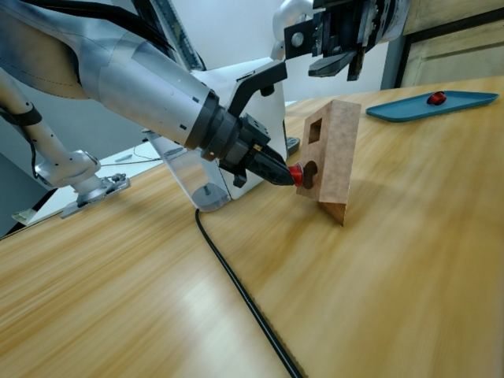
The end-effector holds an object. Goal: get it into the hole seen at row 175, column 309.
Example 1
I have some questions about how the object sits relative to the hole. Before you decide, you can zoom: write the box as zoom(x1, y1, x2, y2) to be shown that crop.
zoom(250, 130, 350, 230)
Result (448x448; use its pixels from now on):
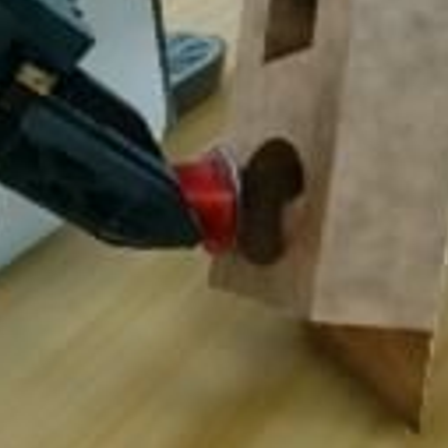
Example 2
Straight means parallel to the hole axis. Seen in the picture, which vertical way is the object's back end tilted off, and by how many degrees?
Down, 7°
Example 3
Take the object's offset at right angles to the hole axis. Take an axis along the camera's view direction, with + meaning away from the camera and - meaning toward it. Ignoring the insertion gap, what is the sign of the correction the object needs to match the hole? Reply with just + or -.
-
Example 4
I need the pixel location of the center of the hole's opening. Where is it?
(266, 203)
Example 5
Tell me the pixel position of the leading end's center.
(217, 201)
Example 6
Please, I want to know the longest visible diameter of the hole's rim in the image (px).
132
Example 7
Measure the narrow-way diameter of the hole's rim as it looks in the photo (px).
67
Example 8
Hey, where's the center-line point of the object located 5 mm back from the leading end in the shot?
(203, 201)
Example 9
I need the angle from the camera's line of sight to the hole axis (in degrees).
61
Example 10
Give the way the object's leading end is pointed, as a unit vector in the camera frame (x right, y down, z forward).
[0.99, -0.04, 0.13]
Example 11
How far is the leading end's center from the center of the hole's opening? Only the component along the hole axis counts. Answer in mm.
3.7 mm
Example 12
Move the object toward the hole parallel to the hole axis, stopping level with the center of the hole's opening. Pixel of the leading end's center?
(228, 202)
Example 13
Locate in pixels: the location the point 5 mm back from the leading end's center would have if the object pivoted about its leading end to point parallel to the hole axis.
(203, 199)
